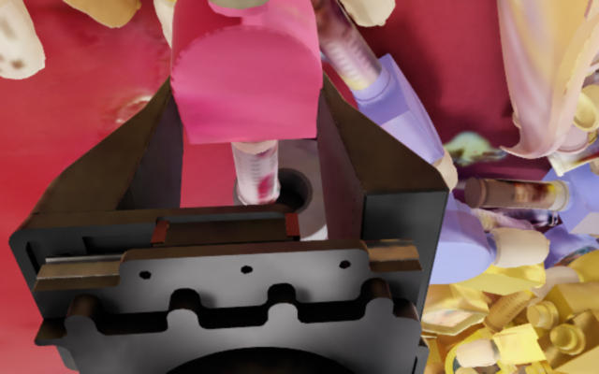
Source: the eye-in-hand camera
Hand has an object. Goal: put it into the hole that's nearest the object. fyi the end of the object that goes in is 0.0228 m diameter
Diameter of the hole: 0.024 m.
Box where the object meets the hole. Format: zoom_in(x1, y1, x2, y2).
zoom_in(160, 100, 340, 280)
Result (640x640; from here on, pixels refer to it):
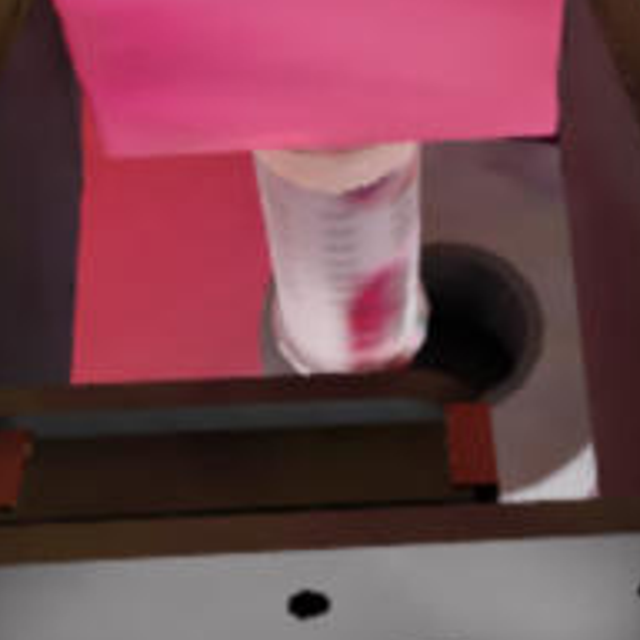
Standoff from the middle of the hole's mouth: 1.2 mm
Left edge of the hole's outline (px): [367, 328]
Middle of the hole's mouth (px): [448, 327]
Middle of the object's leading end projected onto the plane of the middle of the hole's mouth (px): [351, 323]
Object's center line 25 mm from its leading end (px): [344, 243]

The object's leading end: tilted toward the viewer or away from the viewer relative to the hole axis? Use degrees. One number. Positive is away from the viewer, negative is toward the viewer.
0

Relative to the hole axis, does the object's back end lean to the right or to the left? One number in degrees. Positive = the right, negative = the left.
0
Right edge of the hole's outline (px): [528, 326]
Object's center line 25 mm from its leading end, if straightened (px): [345, 243]
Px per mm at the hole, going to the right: 6.6

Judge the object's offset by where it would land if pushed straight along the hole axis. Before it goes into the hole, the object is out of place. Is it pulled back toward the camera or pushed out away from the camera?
Pushed out
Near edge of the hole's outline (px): [450, 401]
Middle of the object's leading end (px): [351, 319]
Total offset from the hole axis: 14.7 mm
